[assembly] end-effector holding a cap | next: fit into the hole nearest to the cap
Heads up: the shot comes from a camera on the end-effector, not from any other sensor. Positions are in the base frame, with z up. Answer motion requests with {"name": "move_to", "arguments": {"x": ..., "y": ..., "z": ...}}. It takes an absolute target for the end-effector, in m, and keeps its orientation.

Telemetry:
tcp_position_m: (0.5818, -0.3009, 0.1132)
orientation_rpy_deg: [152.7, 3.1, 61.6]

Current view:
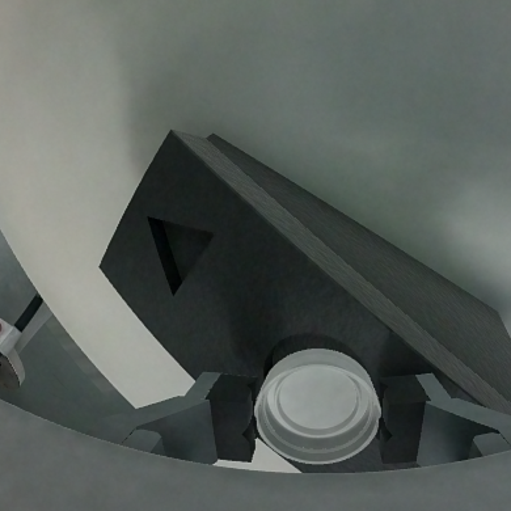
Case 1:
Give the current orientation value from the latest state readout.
[152.7, 3.1, 61.6]
